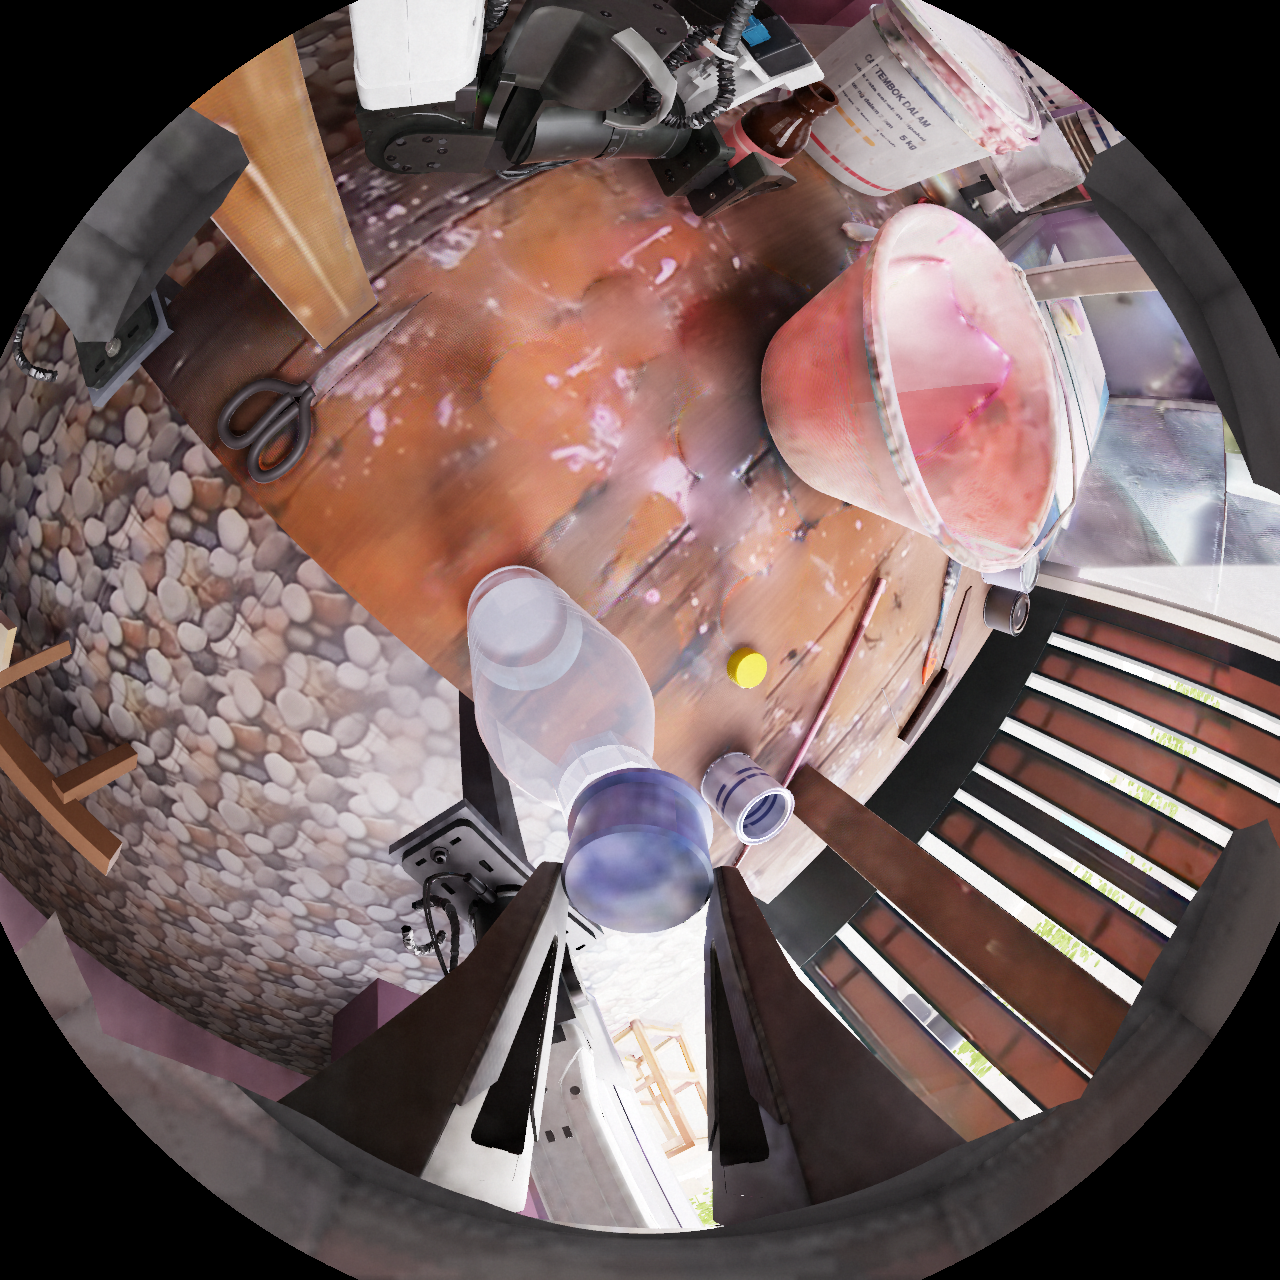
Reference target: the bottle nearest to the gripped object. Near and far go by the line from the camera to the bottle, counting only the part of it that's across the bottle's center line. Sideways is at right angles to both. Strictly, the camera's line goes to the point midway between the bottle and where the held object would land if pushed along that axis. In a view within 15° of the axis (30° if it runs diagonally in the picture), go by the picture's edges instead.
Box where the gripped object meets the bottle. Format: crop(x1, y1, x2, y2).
crop(490, 760, 730, 1000)
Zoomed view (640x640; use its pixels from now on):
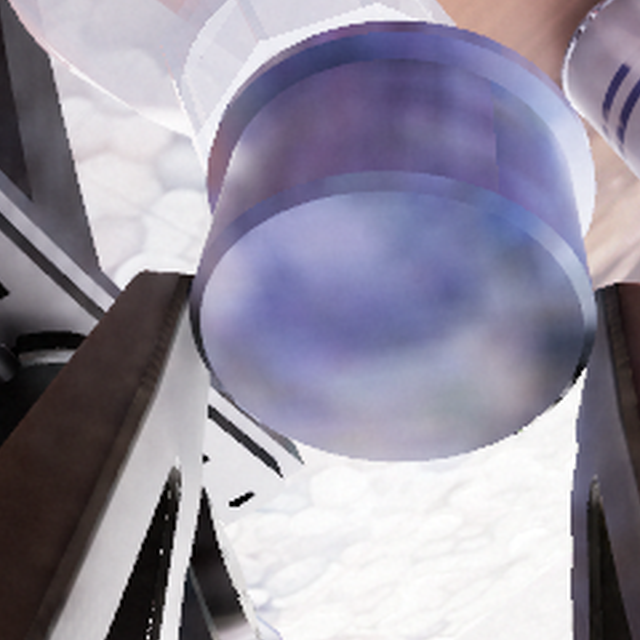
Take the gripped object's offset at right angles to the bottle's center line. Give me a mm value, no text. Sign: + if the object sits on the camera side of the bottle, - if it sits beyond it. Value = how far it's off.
-2
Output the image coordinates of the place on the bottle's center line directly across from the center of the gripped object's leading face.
(374, 183)
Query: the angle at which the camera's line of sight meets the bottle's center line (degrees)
40 degrees
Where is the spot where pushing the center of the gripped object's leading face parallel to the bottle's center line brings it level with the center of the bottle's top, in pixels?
(371, 137)
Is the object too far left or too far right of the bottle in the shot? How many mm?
Right, 2 mm
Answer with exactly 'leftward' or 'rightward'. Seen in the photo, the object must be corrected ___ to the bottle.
leftward
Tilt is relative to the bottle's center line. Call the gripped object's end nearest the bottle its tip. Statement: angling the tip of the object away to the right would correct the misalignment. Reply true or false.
false
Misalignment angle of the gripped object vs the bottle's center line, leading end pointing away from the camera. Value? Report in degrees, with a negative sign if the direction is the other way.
+12
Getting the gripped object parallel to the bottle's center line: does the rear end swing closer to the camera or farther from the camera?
Farther
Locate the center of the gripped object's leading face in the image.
(400, 184)
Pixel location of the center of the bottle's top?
(347, 135)
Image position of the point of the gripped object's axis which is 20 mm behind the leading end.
(391, 340)
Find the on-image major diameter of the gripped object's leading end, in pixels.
382 px
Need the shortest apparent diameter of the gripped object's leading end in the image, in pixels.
302 px
